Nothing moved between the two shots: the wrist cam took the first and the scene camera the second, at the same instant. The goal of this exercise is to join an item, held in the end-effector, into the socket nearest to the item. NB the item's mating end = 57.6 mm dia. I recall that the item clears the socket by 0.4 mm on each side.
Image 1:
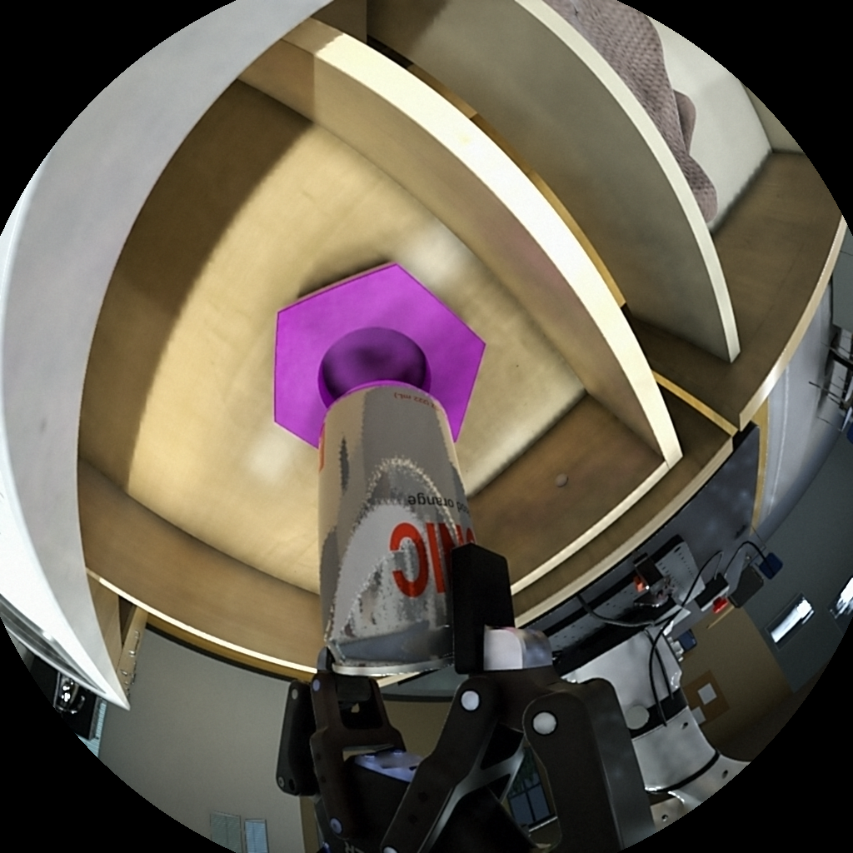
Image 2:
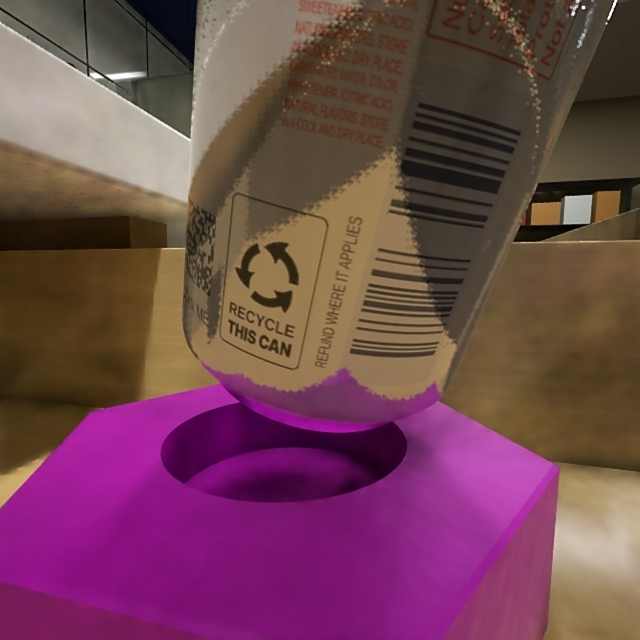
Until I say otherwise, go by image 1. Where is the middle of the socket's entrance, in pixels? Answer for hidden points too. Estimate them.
[374, 382]

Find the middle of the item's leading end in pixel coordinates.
[382, 414]

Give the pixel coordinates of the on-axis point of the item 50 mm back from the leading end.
[393, 516]

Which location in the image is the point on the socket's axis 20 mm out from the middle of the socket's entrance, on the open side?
[374, 400]

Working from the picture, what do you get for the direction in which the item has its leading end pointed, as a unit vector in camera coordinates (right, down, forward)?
[-0.15, -0.80, 0.58]

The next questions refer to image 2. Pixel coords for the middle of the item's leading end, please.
[314, 361]

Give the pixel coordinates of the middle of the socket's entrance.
[287, 433]

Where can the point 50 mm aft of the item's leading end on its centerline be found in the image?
[369, 118]

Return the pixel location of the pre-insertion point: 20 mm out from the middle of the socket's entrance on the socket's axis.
[287, 354]

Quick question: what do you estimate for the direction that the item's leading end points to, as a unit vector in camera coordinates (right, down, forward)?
[-0.20, 0.88, 0.42]

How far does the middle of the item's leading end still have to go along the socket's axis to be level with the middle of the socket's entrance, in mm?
20 mm

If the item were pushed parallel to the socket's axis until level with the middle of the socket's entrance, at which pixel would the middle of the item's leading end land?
[313, 443]

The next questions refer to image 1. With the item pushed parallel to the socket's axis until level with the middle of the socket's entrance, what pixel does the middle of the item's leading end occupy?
[381, 396]

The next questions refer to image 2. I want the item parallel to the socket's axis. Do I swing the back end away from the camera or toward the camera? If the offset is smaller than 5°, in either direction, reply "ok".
Away

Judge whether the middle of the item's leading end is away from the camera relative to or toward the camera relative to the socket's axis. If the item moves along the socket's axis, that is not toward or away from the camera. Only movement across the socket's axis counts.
Toward

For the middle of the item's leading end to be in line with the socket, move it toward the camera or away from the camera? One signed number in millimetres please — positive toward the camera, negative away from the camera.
-6

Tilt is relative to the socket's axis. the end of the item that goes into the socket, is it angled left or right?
left

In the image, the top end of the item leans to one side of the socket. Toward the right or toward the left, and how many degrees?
Toward the right, 10°

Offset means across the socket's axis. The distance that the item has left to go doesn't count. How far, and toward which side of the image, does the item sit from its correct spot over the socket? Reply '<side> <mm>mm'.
right 6mm

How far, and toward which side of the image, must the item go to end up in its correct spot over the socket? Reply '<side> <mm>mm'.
left 6mm

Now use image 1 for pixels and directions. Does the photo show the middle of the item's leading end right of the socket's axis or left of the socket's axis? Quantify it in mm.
Right, 3 mm

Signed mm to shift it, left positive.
3 mm

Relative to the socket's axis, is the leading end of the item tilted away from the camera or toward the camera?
Toward

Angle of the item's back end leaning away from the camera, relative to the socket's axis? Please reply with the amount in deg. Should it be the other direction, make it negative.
22

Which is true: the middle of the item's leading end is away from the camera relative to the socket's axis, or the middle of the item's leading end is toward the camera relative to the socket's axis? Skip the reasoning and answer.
Away

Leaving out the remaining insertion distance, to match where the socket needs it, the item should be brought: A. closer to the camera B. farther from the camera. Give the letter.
A

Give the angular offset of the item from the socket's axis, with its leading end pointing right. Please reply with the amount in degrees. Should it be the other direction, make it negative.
-1
